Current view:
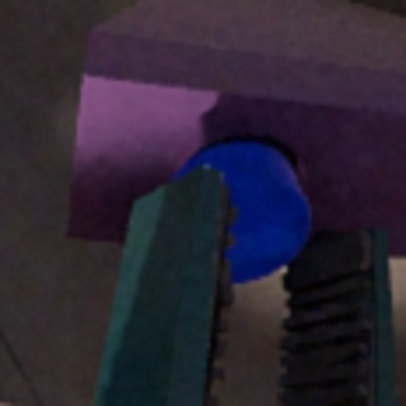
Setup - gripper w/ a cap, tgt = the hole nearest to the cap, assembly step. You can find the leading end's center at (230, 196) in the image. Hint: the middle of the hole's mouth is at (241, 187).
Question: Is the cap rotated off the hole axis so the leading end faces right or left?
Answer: left

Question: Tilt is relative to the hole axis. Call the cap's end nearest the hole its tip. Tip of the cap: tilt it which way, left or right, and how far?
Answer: 8° to the right

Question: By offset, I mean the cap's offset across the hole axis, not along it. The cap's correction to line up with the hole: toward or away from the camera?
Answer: Away

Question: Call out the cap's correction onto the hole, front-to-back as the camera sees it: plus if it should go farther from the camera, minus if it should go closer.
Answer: +3.4 mm

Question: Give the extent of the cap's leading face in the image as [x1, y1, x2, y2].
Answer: [164, 142, 294, 245]

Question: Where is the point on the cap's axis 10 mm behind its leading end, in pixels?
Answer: (242, 227)

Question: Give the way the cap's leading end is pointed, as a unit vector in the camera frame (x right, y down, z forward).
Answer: [-0.27, -0.45, 0.85]

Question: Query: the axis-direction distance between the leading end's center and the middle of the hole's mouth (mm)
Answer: 6.2 mm

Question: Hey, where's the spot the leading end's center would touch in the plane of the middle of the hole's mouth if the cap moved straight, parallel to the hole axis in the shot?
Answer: (227, 178)

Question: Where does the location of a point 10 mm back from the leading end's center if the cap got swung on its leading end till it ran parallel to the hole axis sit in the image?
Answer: (236, 229)

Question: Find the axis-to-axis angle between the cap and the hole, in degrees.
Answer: 8°
